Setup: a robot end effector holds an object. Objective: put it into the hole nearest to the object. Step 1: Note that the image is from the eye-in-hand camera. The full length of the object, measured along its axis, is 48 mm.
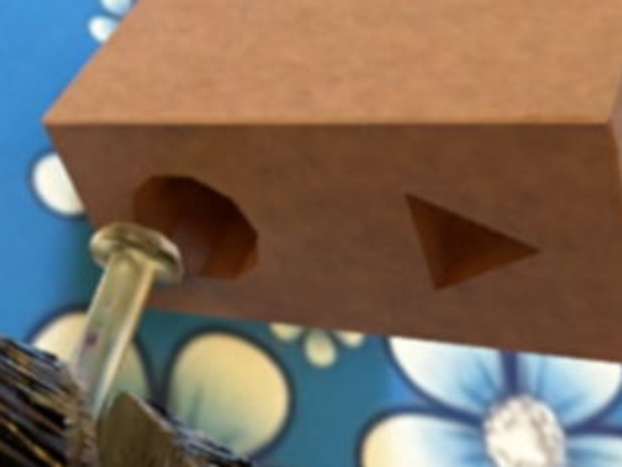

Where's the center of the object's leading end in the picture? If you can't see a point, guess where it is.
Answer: [143, 239]
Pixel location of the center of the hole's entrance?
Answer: [194, 228]
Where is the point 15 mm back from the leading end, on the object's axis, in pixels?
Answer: [100, 350]
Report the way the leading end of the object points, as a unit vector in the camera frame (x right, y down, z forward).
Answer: [0.36, -0.76, 0.53]
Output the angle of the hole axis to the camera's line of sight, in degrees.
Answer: 52°
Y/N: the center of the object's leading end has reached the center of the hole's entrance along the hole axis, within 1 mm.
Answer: yes
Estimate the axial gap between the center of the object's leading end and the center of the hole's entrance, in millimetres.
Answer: 0.9 mm
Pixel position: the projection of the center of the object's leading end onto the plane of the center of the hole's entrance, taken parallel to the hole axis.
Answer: [146, 234]
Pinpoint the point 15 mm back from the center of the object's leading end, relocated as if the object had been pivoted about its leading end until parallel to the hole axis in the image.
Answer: [85, 330]
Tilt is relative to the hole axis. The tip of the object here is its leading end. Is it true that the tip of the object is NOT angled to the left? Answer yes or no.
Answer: no
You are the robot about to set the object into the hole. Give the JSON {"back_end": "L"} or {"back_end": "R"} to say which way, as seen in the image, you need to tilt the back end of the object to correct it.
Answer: {"back_end": "L"}
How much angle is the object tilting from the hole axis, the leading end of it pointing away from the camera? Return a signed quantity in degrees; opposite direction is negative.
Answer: -9
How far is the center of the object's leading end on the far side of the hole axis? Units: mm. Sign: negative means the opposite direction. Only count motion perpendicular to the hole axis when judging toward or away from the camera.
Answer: 6.0
